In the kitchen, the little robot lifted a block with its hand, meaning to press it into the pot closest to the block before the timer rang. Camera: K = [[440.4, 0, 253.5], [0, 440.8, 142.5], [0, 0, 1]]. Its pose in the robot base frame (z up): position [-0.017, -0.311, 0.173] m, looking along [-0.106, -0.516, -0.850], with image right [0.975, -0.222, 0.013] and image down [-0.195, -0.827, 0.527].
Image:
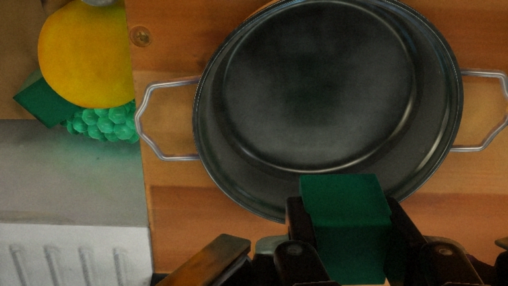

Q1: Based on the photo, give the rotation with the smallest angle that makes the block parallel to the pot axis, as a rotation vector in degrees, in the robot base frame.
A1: [0, 0, 0]
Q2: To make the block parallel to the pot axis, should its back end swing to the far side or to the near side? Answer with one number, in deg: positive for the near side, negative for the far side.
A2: 0
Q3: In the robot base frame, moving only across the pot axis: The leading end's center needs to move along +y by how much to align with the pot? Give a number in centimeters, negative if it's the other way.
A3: 3.2
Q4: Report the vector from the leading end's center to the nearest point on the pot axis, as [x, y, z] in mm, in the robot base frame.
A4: [2.0, 31.6, 0.0]
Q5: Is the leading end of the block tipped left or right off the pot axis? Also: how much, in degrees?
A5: 0 degrees
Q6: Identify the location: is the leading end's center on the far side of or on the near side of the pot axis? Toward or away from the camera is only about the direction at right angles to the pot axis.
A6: Far side
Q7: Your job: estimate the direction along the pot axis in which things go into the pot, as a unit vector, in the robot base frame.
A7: [0.00, 0.00, -1.00]
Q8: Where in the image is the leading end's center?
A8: (334, 202)
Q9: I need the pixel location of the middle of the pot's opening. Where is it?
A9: (326, 127)
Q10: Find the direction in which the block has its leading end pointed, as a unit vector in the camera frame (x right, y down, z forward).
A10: [-0.01, -0.53, 0.85]
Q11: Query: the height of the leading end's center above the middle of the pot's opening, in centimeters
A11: 0.6
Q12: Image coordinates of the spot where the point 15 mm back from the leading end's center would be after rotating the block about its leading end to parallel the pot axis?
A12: (341, 229)
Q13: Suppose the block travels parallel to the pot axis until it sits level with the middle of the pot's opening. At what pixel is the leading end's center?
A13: (332, 193)
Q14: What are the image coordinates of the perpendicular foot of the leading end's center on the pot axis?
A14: (328, 135)
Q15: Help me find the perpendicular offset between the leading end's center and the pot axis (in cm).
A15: 3.2
